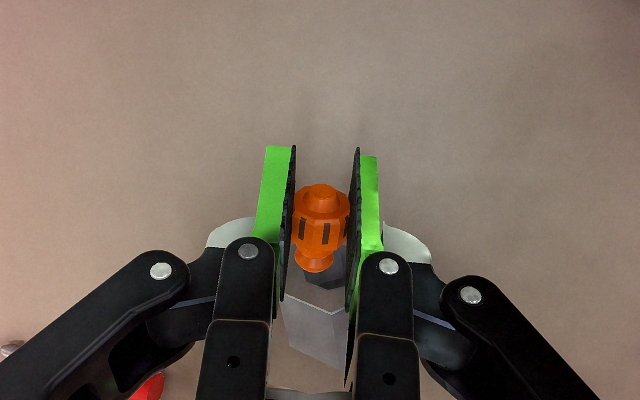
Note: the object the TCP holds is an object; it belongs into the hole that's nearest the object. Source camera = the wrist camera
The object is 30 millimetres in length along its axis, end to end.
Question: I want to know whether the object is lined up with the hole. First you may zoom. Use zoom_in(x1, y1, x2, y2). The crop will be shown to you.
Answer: zoom_in(200, 140, 420, 360)
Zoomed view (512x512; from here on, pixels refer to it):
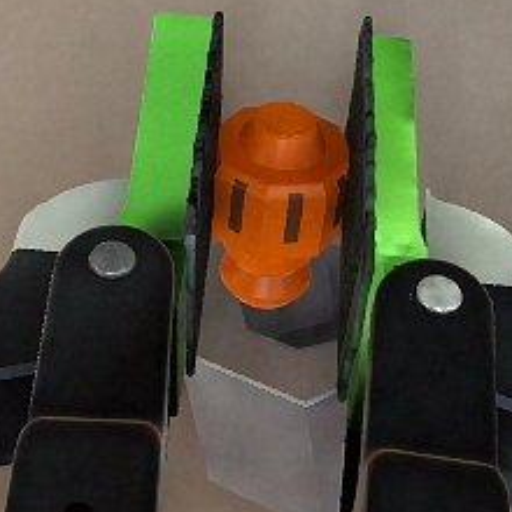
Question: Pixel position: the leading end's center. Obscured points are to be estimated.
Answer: (263, 285)
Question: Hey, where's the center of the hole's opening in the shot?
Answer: (311, 292)
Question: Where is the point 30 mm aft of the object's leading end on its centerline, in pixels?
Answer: (285, 118)
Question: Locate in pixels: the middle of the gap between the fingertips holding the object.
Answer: (286, 98)
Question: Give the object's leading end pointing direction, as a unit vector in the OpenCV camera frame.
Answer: [-0.10, 0.80, 0.59]
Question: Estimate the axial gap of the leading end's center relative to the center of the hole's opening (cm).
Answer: 0.97 cm
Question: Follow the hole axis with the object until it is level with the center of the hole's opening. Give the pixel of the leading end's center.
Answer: (272, 333)
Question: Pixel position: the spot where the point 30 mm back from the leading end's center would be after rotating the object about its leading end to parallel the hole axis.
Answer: (234, 116)
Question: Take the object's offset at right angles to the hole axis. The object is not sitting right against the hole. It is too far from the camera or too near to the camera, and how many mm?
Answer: Too near to the camera, by 7.5 mm.
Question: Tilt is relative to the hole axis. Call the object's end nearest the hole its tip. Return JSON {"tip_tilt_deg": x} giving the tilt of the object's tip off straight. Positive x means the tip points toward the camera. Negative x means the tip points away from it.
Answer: {"tip_tilt_deg": -2}
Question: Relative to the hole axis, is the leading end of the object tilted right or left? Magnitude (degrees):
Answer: Left, 12°
